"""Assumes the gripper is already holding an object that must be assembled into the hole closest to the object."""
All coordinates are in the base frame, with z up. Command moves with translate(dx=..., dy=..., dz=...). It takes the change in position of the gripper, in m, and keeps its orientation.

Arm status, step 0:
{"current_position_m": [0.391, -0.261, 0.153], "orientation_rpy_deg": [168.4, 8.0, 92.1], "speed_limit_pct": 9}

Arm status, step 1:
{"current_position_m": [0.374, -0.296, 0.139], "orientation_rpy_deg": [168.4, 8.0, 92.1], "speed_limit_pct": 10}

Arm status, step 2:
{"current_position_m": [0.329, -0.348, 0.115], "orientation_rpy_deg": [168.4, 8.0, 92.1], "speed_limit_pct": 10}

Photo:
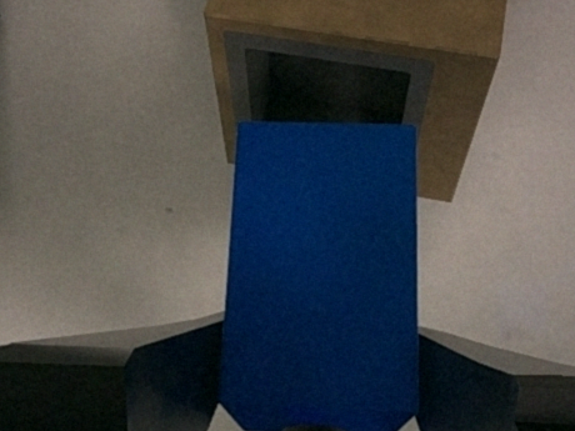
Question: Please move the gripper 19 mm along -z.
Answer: translate(dx=0.000, dy=0.000, dz=-0.019)
